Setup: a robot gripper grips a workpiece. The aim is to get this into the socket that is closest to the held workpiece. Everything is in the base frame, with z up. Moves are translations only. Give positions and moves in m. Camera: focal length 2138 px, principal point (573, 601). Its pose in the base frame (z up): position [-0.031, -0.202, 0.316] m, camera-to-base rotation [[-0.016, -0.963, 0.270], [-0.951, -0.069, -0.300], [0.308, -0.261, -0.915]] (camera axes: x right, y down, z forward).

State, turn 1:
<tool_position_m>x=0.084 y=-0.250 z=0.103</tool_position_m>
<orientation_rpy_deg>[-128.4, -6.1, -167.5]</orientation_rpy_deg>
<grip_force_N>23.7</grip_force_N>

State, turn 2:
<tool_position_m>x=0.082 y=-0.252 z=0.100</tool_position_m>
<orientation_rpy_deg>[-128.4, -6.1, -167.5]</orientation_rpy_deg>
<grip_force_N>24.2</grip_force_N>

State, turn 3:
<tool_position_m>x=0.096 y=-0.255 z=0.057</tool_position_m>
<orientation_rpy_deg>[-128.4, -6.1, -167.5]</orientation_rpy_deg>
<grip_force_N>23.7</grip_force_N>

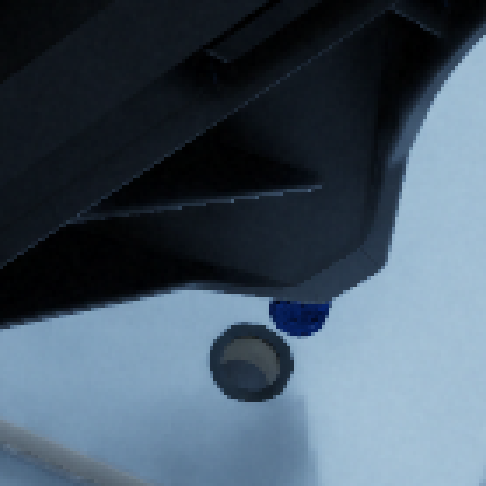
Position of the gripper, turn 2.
x=0.082 y=-0.252 z=0.100

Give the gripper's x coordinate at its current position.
0.096
